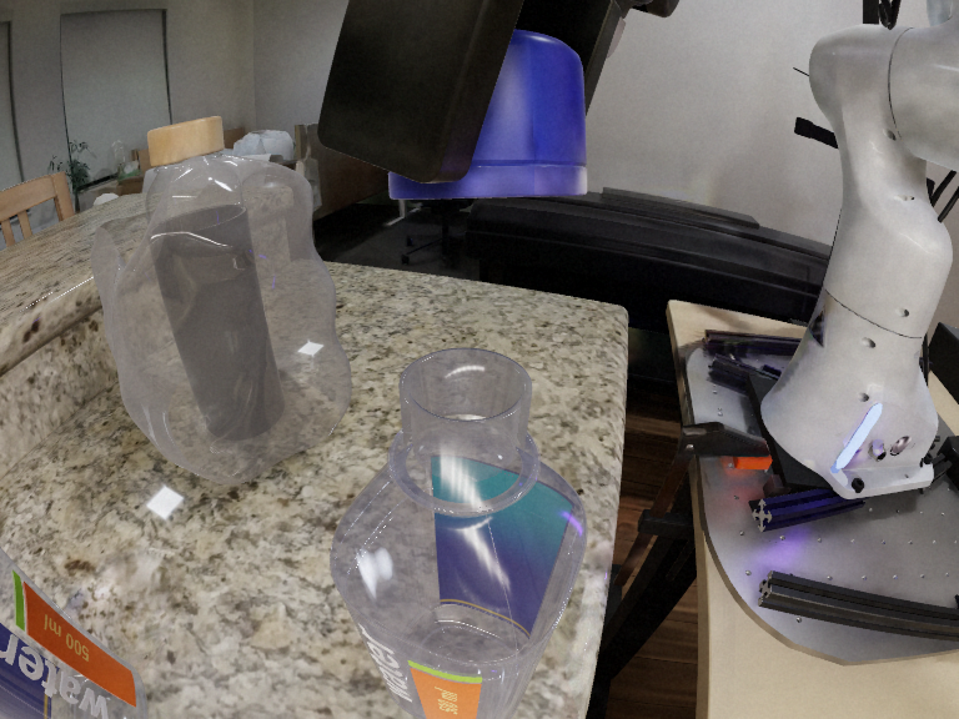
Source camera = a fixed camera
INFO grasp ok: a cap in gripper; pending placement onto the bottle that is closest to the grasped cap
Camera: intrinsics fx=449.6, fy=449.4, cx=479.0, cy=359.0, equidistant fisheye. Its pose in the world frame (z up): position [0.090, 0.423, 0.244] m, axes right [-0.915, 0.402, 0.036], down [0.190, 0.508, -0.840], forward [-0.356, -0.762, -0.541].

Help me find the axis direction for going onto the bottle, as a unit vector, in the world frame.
[0.00, 0.00, -1.00]

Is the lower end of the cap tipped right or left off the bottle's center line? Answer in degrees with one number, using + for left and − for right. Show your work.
Lower end at (488, 193)
10 mm back along its center line: (486, 131)
If it were straight, that would be at (491, 131)
The difference has a component of 4.2 px left
At about 6.55 px/mm, that's 4.2 / 6.55 = 0.6 mm
Its rear end leans asin(0.6 / 10) = 3° that way, so its lower end points right
Final answer: -3

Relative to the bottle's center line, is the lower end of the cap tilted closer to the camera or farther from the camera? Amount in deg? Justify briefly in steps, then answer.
If it were straight, the cap would be seen about 78° from end-on
It's seen about 88° from end-on
Its rear end leans 88 - 78 = 10° farther from the camera, so its lower end points closer to the camera
Final answer: 10° closer

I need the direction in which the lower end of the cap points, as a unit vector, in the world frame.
[0.01, 0.18, -0.98]

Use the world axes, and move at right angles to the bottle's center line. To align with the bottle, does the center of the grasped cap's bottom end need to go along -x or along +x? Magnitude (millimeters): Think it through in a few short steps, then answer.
Move right ≈ -2.7 mm, along [-0.91, 0.41, 0.00]
Move farther from the camera ≈ -1.9 mm, along [-0.41, -0.91, 0.00]
x: -2.7 × -0.91 + -1.9 × -0.41 = 3.2 mm
Final answer: 3.2 mm +x

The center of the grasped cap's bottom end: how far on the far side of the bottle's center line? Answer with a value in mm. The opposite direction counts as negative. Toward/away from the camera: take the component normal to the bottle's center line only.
1.9

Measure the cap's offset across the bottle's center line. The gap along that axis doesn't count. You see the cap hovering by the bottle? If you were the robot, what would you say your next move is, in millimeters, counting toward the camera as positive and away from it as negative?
+1.9 mm

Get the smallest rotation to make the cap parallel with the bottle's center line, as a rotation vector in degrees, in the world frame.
[-10, 1, 0]

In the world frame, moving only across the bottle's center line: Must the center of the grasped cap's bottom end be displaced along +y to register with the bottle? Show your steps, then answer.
Move right ≈ -2.7 mm, along [-0.91, 0.41, 0.00]
Move farther from the camera ≈ -1.9 mm, along [-0.41, -0.91, 0.00]
y: -2.7 × 0.41 + -1.9 × -0.91 = 0.6 mm
Final answer: yes

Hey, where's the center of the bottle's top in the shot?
(465, 382)

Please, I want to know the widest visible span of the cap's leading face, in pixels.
197

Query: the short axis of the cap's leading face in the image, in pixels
8

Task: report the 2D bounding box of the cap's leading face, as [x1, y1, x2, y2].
[389, 190, 586, 199]

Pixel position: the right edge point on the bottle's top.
(532, 384)

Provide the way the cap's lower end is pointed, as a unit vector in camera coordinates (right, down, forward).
[0.03, 0.92, 0.39]

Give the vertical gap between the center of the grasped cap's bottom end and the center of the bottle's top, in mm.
35.0

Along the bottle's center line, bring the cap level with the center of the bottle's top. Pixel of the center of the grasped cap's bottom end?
(480, 377)
